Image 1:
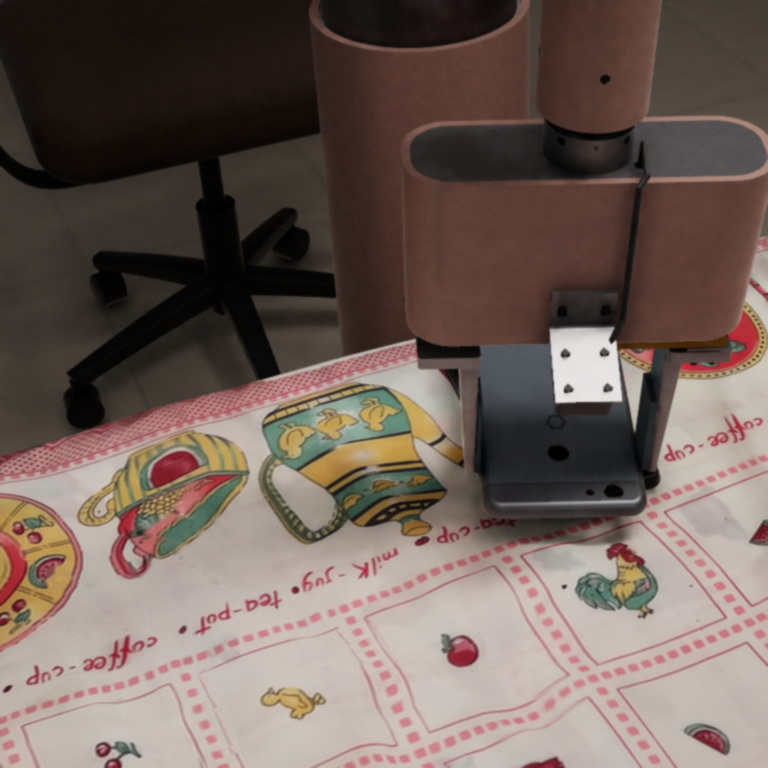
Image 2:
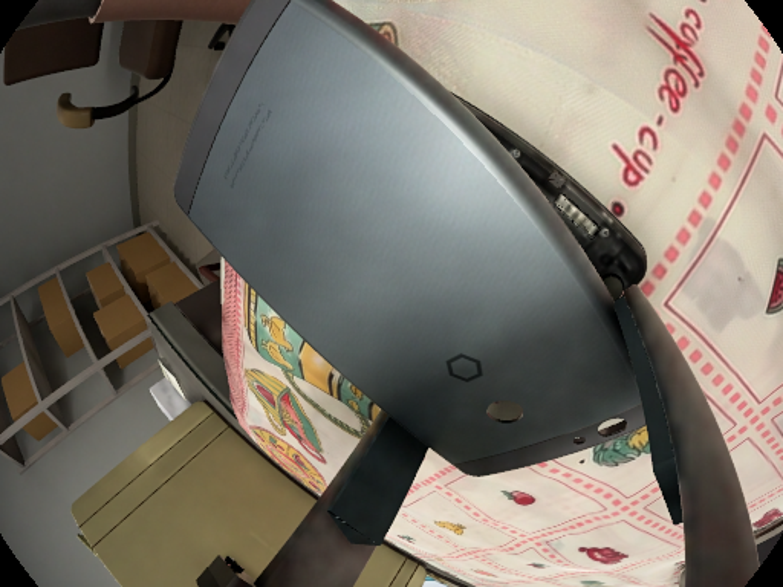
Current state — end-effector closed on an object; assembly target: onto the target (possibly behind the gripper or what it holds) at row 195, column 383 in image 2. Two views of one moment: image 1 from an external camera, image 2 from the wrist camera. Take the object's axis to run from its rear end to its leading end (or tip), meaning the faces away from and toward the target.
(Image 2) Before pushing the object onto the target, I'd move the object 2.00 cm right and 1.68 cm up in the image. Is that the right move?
No. That move goes the wrong way. Tilt the object's rear end 8 deg left and 4 deg up in the image, pivoting on its leading end. Roll it 14 deg counterclockwise, as seen from its rear end. Move the object 2.00 cm left and 1.68 cm up in the image. Then push it straight on.

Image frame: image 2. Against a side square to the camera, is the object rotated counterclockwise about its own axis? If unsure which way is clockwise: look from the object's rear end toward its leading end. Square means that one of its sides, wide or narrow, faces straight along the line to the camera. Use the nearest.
No
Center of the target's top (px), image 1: (540, 400)
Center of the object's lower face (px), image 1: (549, 397)
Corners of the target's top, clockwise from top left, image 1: (431, 335), (555, 308), (664, 474), (521, 508)
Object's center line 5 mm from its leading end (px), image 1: (550, 390)
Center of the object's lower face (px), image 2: (409, 289)
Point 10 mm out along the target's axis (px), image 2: (365, 202)
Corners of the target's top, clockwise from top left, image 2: (273, 20), (658, 268), (495, 402), (228, 177)
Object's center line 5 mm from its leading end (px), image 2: (402, 301)
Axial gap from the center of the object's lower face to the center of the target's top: 2.26 cm
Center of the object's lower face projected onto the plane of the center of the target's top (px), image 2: (441, 258)
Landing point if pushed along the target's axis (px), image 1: (548, 432)

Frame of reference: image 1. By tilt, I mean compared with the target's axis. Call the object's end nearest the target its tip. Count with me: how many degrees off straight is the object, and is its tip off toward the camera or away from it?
8 degrees, away from the camera.

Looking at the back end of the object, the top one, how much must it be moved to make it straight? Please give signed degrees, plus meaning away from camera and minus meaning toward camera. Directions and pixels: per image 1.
+8°
